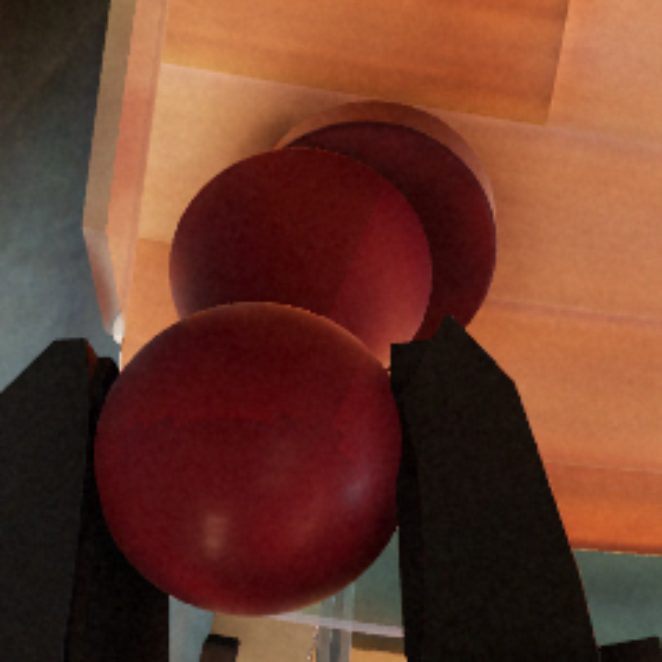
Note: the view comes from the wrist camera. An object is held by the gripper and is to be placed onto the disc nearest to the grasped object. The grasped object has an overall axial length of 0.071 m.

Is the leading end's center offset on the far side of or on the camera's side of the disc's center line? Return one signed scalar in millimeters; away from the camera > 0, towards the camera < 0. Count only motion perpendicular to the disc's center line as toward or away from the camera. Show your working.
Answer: Leading end at [300, 273], disc at [363, 254]
Gap along the axis ≈ 0.5 mm
Pushed straight on, it lands at [300, 272]
Its miss has a component of 23.6 px away from the camera
Scale that way ≈ 6.32 px/mm
Offset = 23.6 / 6.32 = 3.7 mm
Final answer: 3.7

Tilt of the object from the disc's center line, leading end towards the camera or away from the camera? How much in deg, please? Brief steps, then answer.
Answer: If it were straight, the object would be seen about 20° from end-on
It's seen about 20° from end-on
Its rear end leans 20 - 20 = 0°
Final answer: 0 degrees
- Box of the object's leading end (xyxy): [171, 145, 431, 390]
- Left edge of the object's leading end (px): [171, 258]
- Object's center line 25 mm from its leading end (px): [284, 340]
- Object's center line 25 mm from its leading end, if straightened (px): [286, 339]
